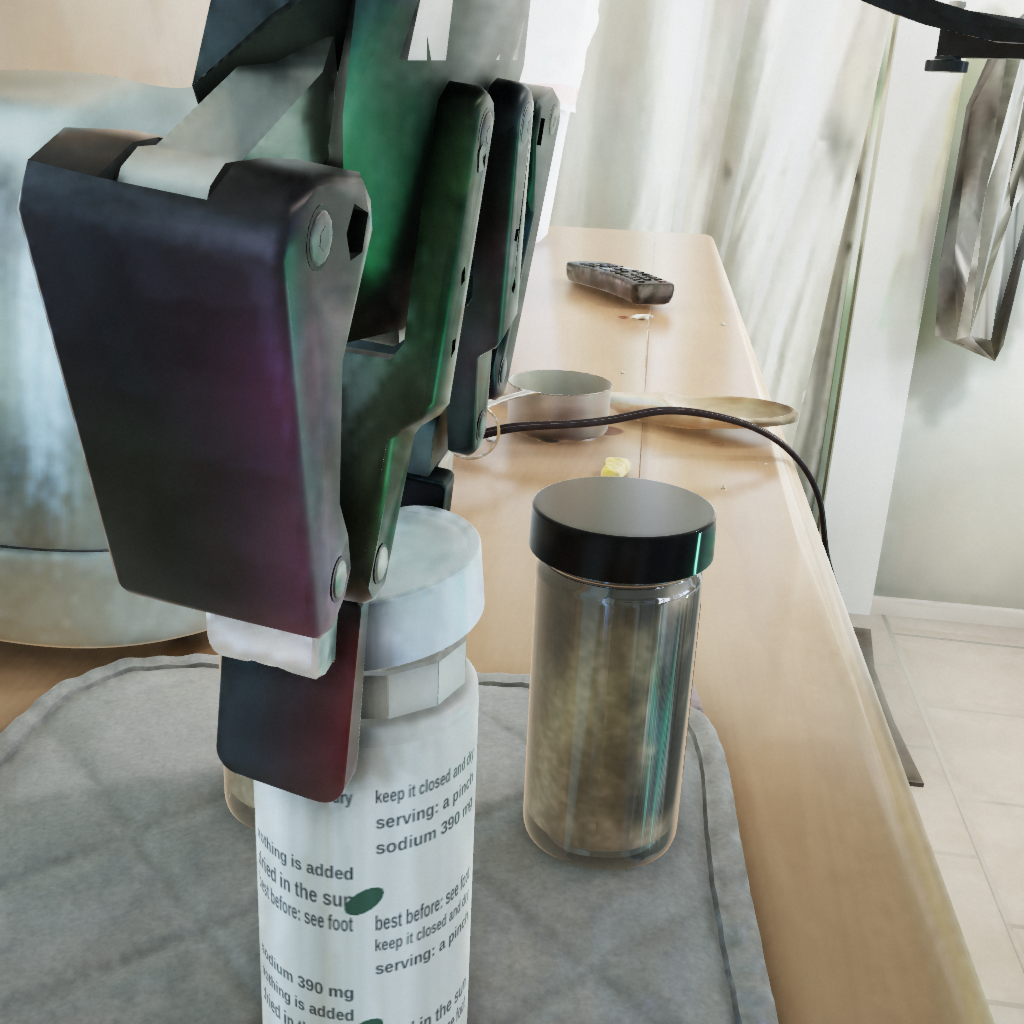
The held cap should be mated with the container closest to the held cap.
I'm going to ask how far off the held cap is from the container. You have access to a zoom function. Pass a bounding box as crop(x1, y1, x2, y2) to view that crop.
crop(190, 420, 580, 810)
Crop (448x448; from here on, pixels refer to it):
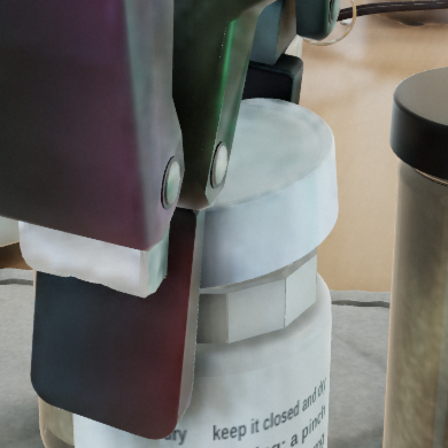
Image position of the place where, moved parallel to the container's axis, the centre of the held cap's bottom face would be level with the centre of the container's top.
(199, 248)
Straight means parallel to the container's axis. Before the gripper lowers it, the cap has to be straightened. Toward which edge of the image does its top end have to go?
Right
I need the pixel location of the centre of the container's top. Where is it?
(202, 238)
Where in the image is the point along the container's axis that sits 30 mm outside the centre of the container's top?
(202, 51)
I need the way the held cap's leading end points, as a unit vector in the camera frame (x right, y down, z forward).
[0.04, 0.92, 0.39]
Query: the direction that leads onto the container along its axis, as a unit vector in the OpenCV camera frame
[-0.04, 0.94, 0.34]
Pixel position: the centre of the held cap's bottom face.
(199, 219)
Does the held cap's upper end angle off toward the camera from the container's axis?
yes
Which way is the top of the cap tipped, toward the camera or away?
toward
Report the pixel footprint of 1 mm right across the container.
6.6
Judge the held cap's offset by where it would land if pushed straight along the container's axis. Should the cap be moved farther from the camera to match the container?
Yes
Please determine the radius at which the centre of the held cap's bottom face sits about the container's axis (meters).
0.0036 m
